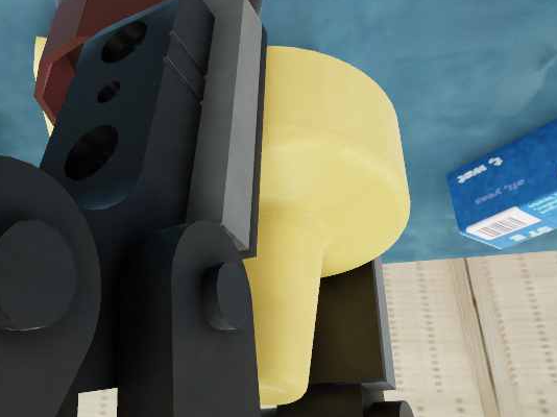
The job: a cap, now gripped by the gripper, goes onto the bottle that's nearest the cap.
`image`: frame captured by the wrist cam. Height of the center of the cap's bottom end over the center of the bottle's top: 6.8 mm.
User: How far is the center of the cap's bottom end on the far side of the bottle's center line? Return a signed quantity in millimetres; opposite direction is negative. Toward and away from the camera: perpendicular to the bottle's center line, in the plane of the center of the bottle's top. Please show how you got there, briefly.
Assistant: Leading end at (269, 140), bottle at (137, 107)
Gap along the axis ≈ 6.8 mm
Pushed straight on, it lands at (269, 108)
Its miss has a component of 11.7 px toward the camera
Scale that way ≈ 3.66 px/mm
Offset = 11.7 / 3.66 = 3.2 mm
So: -3.2

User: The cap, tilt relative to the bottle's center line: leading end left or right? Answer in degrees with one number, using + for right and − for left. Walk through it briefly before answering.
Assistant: Leading end at (269, 140)
30 mm back along its center line: (262, 316)
If it were straight, that would be at (268, 321)
The difference has a component of 7.4 px left
At about 7.48 px/mm, that's 7.4 / 7.48 = 1.0 mm
Its back end leans asin(1.0 / 30) = 2° that way, so its leading end points right
So: +2

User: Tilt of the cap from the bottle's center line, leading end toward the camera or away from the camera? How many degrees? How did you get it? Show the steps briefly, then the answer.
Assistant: If it were straight, the cap would be seen about 54° from end-on
It's seen about 51° from end-on
Its back end leans 54 - 51 = 3° toward the camera, so its leading end points away from the camera
So: Away, 3 degrees
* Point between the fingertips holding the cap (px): (261, 148)
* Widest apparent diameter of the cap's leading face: 253 px
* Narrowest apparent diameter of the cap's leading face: 162 px
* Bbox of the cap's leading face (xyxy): [145, 44, 397, 207]
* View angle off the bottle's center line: 52 degrees
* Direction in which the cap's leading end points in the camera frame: [0.07, -0.79, 0.60]
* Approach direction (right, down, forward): [0.05, -0.83, 0.56]
